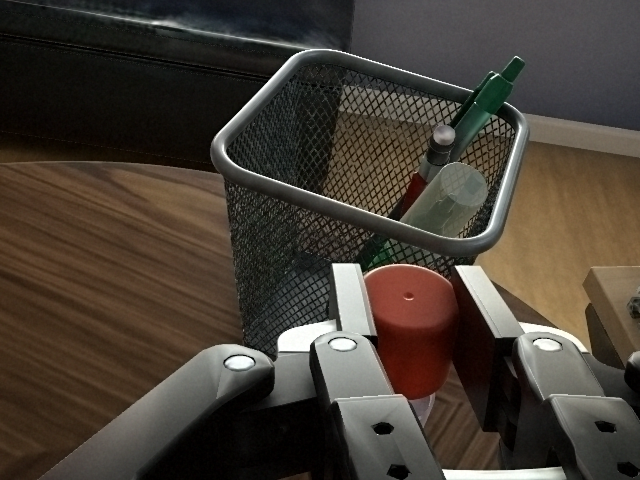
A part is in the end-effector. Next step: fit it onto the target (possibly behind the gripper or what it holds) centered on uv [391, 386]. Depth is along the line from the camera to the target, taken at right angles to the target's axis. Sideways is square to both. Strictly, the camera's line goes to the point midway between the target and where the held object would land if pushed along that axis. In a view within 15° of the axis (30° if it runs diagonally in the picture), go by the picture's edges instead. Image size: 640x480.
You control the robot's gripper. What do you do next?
Swing the part's back end 7° right and 4° towards the camera, pivoting on its bottom. Shift the part 1 mm right. Then push it straight on.
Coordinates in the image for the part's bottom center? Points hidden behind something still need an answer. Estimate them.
[397, 360]
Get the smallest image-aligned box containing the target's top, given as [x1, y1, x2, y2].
[348, 350, 435, 425]
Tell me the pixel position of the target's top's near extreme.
[379, 421]
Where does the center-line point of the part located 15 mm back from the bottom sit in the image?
[405, 316]
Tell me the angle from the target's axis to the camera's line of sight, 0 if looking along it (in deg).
38
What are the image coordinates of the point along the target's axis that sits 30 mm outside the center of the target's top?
[418, 310]
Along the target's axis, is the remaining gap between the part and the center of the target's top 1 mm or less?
No
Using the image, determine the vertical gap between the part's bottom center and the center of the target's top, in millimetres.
11
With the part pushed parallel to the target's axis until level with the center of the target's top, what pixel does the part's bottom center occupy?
[388, 385]
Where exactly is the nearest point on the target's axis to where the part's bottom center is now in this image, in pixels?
[400, 360]
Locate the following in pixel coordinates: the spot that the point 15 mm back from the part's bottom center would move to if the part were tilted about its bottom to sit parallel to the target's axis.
[411, 321]
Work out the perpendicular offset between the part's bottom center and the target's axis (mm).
1
